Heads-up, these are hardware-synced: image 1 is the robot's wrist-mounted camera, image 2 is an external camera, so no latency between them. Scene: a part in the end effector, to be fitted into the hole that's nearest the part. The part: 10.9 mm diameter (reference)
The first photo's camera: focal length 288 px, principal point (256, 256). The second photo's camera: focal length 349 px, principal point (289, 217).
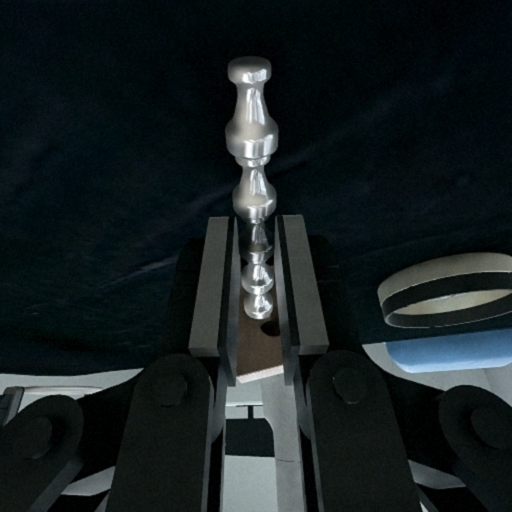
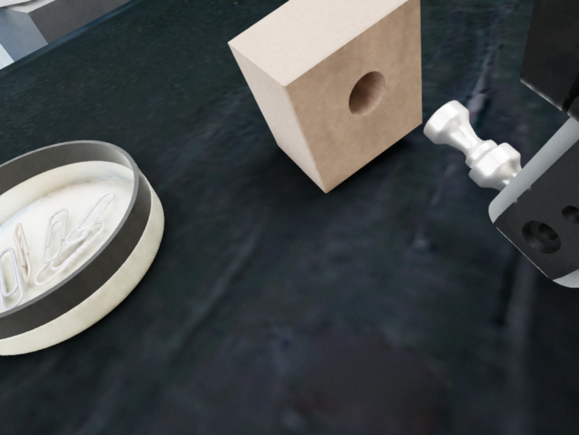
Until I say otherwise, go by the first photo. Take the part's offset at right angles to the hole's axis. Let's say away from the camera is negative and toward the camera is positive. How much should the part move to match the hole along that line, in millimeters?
-1 mm
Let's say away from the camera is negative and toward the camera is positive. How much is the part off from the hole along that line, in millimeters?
+1 mm
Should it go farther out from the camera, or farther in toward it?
Farther out from the camera, 1 mm.
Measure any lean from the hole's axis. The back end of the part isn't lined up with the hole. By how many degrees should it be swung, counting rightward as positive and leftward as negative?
+2°
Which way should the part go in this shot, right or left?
It should go right.
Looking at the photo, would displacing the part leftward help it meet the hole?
No
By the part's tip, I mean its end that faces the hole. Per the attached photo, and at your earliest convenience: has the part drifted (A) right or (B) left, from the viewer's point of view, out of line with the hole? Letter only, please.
B
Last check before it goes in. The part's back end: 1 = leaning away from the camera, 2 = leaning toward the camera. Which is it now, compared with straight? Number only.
1
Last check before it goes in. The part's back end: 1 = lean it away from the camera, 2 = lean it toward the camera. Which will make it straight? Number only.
2
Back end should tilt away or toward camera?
toward
